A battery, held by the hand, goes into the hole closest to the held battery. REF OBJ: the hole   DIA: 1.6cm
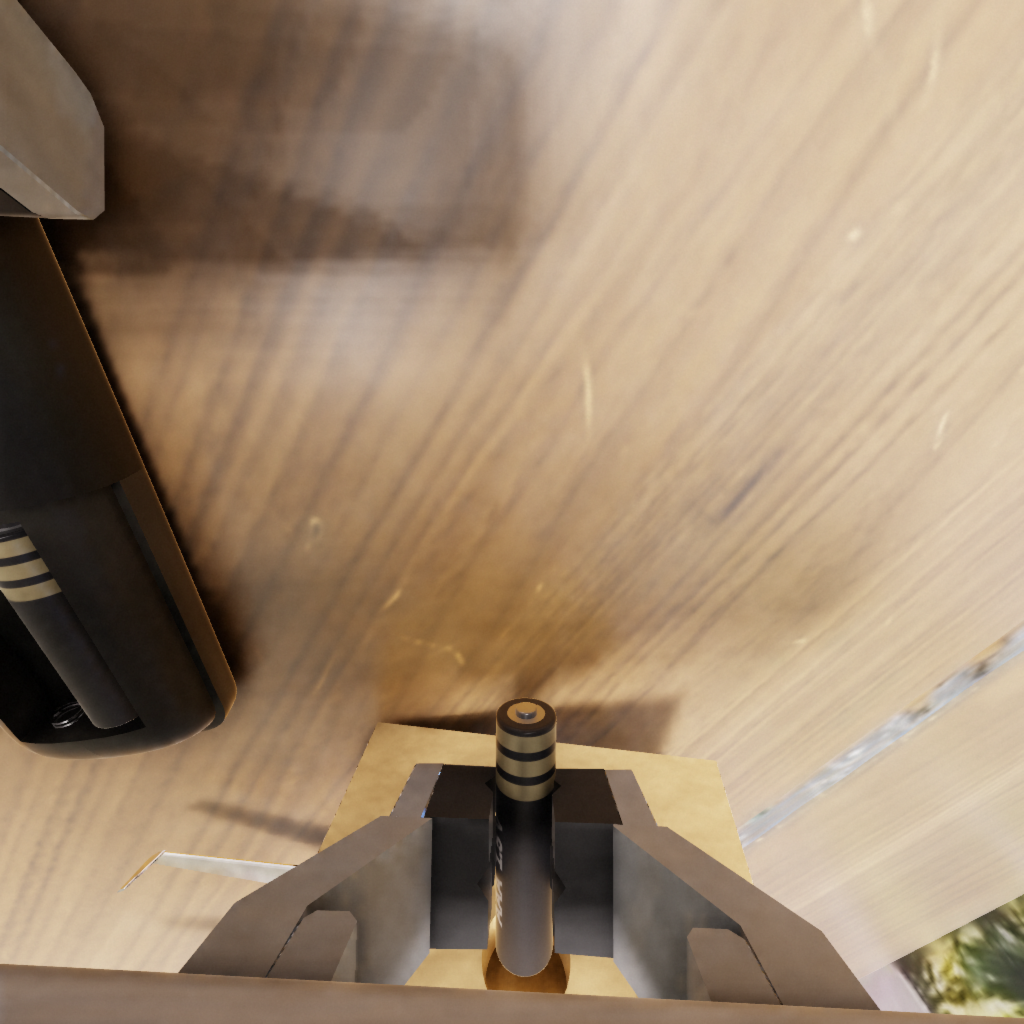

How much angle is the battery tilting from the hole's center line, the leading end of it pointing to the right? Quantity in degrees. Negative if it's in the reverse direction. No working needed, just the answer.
0

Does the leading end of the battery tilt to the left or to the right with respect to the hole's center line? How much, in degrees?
0°

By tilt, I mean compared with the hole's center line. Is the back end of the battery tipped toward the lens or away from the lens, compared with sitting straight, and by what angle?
Away from the lens, 22°

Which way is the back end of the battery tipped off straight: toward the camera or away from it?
The back end is tipped away from the camera.

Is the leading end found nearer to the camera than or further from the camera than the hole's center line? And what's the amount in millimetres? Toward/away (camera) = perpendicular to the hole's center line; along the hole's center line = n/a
further, 0.3 mm

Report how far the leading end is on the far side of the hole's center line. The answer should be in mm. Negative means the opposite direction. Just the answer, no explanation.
0.3

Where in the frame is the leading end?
(524, 944)

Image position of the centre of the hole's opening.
(525, 955)

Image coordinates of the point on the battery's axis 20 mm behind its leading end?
(524, 841)

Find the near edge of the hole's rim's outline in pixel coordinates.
(525, 1023)

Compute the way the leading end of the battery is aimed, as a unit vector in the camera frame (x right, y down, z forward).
[0.00, 1.00, 0.10]

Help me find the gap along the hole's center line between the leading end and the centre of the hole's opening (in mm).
3.9 mm

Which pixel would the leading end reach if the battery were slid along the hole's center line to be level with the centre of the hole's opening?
(524, 953)

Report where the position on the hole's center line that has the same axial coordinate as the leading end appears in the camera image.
(526, 946)
